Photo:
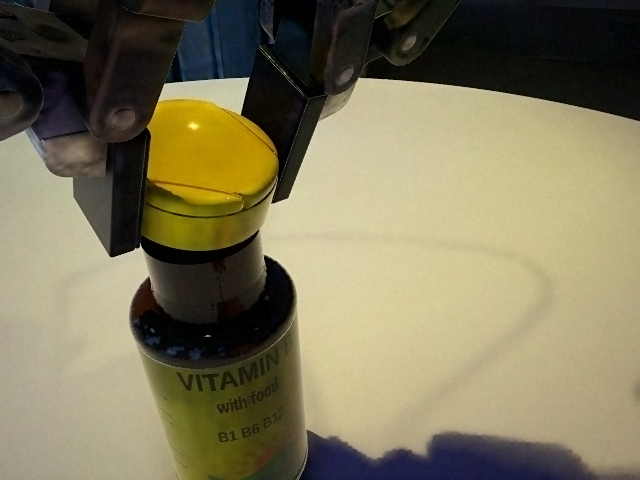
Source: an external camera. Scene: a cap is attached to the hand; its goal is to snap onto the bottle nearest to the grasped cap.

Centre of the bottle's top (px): (201,229)
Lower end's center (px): (195,194)
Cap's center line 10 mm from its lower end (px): (197,165)
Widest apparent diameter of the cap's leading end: 155 px
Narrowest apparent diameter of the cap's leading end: 102 px
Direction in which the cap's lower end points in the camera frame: [-0.23, 0.68, 0.70]
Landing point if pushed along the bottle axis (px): (201,228)
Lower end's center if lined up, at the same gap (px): (194,195)
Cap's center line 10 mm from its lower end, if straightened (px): (188,160)
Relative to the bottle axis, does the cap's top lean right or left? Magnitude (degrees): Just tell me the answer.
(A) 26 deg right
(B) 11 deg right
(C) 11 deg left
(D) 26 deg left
B
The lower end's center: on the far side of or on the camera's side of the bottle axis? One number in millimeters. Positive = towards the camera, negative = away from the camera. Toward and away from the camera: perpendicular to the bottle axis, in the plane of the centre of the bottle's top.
-0.4
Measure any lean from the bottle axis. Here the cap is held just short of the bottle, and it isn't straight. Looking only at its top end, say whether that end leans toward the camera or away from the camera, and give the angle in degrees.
Toward the camera, 15°
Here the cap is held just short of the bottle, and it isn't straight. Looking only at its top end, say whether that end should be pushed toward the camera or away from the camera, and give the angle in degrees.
Away from the camera, 15°
